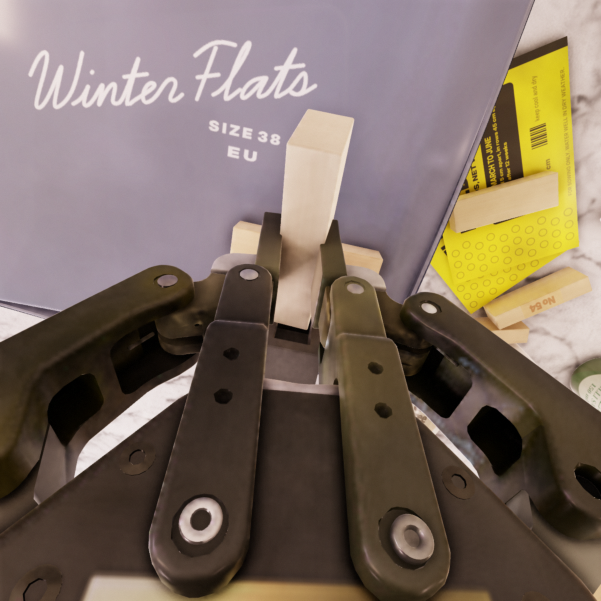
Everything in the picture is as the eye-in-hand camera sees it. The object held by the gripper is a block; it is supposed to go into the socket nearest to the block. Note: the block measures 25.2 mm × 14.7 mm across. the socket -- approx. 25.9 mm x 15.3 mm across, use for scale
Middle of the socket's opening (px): (294, 325)
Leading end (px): (297, 304)
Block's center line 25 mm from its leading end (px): (303, 262)
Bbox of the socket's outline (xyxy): [272, 308, 312, 345]
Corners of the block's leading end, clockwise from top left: (288, 281), (319, 288), (307, 330), (273, 322)
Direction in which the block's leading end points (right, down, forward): [-0.10, 0.66, 0.75]
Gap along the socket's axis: 7.2 mm
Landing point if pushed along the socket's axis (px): (294, 318)
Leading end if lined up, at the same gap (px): (297, 311)

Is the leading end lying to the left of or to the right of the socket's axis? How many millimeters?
0.6 mm left

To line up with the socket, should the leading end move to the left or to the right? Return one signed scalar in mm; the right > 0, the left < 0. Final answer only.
0.6

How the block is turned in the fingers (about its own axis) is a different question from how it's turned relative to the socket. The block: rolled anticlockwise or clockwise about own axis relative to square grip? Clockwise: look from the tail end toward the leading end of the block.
Clockwise

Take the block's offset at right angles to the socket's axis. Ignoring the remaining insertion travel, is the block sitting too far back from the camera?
Yes.

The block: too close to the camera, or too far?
Too far

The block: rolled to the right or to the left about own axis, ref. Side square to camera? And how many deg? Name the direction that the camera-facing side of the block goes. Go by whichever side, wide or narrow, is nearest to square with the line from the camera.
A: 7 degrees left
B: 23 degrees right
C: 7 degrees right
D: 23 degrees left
A

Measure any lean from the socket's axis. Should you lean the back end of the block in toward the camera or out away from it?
away

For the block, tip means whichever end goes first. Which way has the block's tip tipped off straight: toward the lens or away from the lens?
Away from the lens, by 23°.

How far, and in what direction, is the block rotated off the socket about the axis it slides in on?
6 degrees clockwise

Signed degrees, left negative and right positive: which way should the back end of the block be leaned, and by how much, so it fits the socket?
+2°

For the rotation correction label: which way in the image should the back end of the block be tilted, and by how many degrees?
Right, 2°
